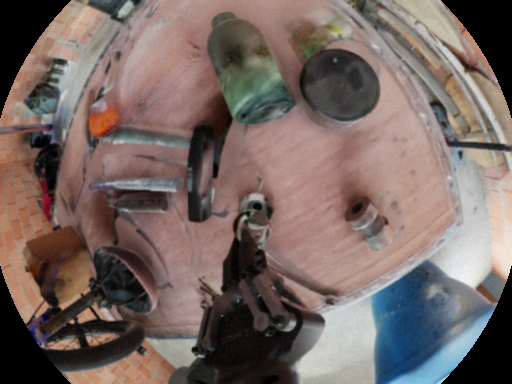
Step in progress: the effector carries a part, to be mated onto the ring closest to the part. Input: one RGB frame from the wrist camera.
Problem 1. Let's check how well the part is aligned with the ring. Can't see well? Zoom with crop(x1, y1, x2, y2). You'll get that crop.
crop(200, 180, 300, 280)
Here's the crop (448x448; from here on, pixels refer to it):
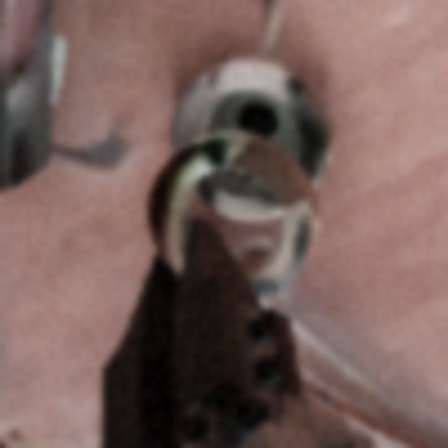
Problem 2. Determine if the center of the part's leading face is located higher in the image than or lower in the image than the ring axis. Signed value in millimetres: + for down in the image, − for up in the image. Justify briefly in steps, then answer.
Leading end at [240, 210], ring at [246, 145]
Gap along the axis ≈ 5.5 mm
Pushed straight on, it lands at [246, 201]
Its miss has a component of 56.7 px down in the image
Scale that way ≈ 4.02 px/mm
Offset = 56.7 / 4.02 = 14.1 mm
Final answer: 14.1
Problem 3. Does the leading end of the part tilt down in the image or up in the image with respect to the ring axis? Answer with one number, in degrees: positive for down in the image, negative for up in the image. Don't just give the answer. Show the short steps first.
Leading end at [240, 210]
10 mm back along its center line: [227, 223]
If it were straight, that would be at [228, 226]
The difference has a component of 3.7 px up in the image
At about 4.17 px/mm, that's 3.7 / 4.17 = 0.9 mm
Its back end leans asin(0.9 / 10) = 5° that way, so its leading end points down in the image
Final answer: 5
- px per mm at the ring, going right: 4.2
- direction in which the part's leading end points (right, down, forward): [0.27, -0.10, 0.96]
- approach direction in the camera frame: [0.25, -0.19, 0.95]
